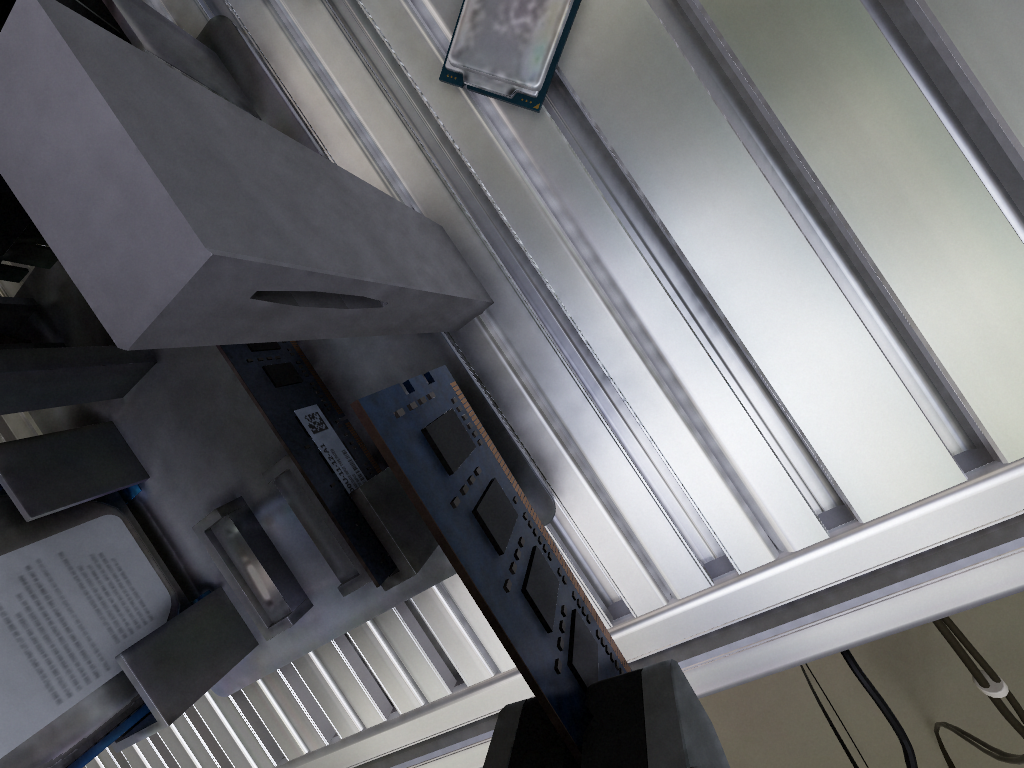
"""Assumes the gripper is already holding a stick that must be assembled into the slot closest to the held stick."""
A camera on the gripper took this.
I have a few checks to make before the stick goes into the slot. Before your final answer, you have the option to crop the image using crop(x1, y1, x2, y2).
crop(70, 198, 640, 768)
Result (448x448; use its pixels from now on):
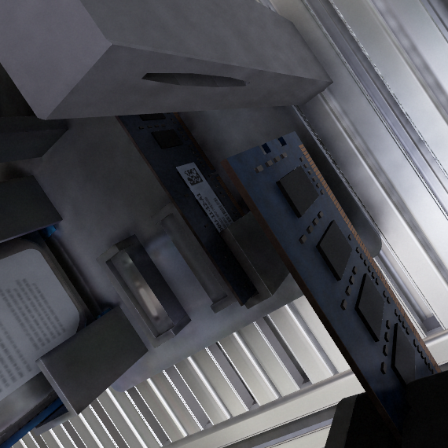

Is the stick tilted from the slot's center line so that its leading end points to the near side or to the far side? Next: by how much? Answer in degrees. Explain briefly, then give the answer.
If it were straight, the stick would be seen about 81° from end-on
It's seen about 85° from end-on
Its back end leans 85 - 81 = 4° to the far side, so its leading end points to the near side
=> 4° to the near side

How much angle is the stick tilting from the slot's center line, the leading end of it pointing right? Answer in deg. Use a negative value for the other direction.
+2

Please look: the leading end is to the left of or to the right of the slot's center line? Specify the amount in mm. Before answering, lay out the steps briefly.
Leading end at (265, 143), slot at (208, 81)
Gap along the axis ≈ 17.7 mm
Pushed straight in, it lands at (219, 74)
Its miss has a component of 12.7 px right
Scale that way ≈ 4.86 px/mm
Offset = 12.7 / 4.86 = 2.6 mm
=> 2.6 mm right
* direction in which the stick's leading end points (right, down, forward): [-0.51, -0.86, -0.06]
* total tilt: 5°
